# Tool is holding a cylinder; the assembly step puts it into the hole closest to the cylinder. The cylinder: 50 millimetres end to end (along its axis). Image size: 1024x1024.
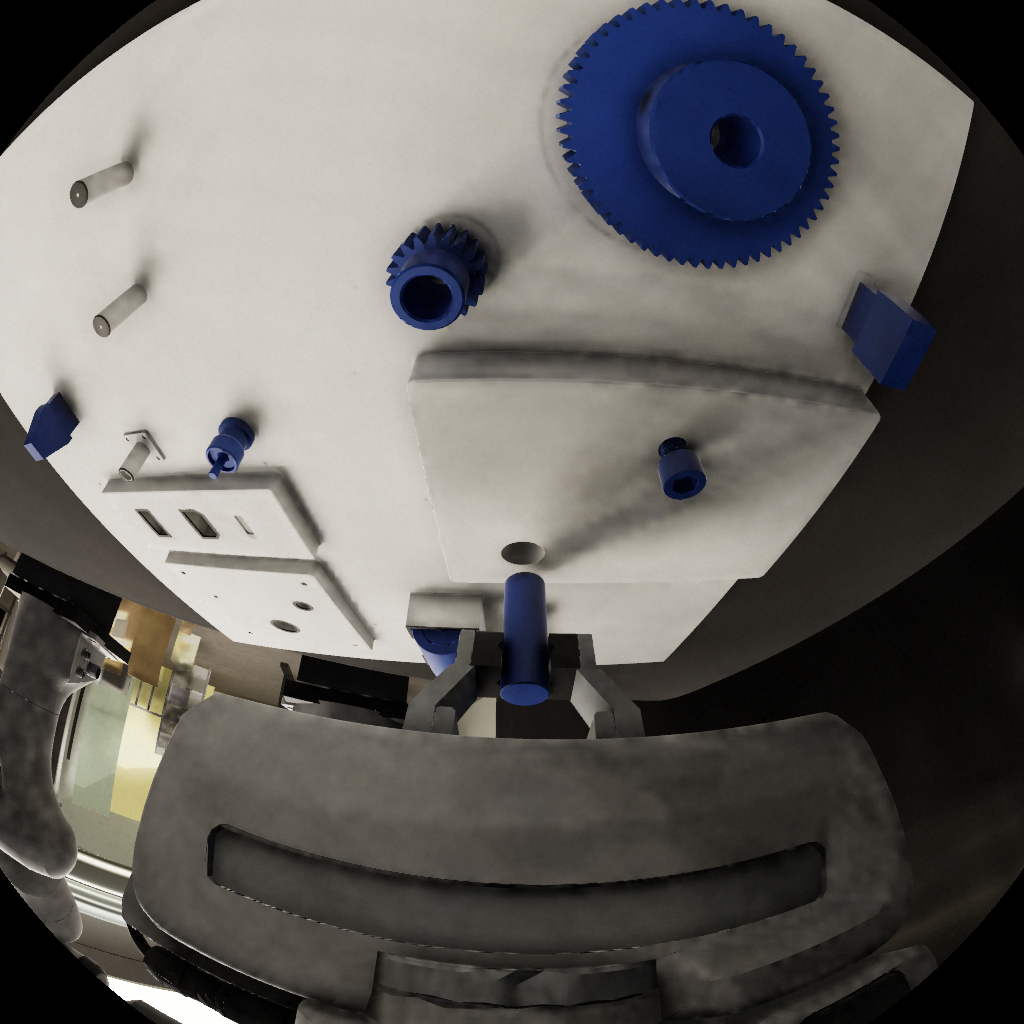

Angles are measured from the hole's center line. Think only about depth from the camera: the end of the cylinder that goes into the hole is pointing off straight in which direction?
Away from the camera
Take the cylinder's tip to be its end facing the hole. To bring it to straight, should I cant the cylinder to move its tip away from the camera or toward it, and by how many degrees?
Tip toward the camera, 15°
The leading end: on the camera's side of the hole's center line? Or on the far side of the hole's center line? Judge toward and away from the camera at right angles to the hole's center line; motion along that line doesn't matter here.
far side
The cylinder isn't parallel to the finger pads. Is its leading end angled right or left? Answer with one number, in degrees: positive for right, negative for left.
-1
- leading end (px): (524, 585)
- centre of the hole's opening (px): (522, 554)
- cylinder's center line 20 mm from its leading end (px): (524, 624)
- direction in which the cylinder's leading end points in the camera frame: [0.02, -0.60, 0.80]
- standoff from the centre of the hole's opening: 8.4 mm
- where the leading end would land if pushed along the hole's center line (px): (524, 567)
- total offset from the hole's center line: 10.3 mm
